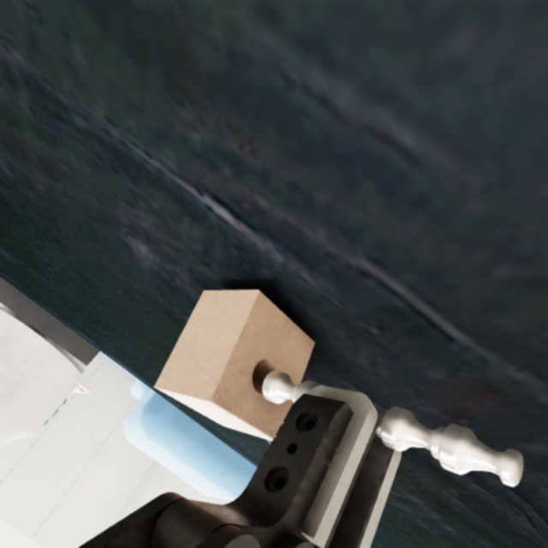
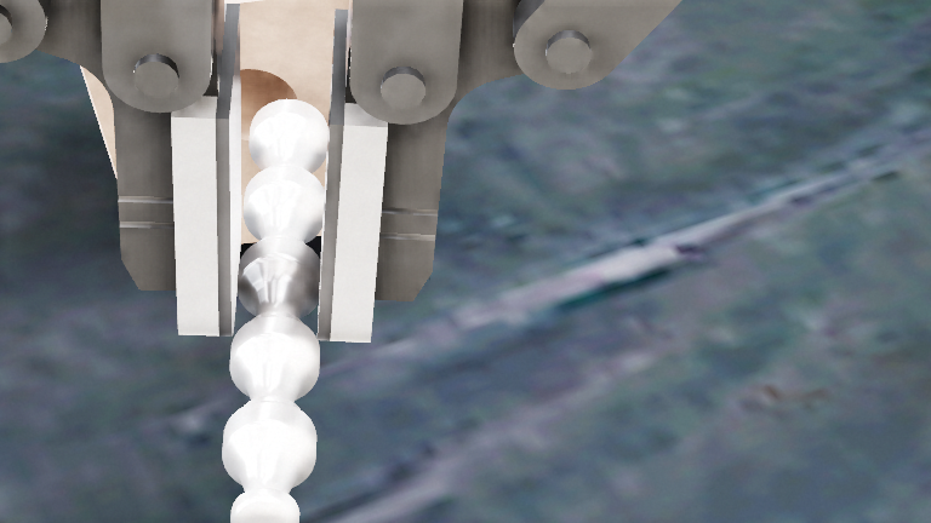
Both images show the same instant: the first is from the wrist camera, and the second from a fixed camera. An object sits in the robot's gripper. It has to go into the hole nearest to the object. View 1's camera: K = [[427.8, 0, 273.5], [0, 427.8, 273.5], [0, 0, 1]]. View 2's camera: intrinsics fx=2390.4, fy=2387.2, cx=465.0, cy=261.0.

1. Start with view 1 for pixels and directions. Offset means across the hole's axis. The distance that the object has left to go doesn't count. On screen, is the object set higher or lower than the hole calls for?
lower

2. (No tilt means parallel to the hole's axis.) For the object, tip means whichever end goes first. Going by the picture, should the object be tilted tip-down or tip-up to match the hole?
tip-down

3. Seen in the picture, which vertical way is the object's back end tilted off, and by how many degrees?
Down, 6°

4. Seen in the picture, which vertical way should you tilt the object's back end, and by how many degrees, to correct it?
Up, 6°

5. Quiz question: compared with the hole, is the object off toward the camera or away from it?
Toward it

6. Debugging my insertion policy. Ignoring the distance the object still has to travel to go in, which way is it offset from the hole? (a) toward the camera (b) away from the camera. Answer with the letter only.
a

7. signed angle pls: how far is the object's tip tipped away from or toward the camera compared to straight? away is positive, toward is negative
+4°

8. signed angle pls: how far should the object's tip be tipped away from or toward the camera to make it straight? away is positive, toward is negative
-4°
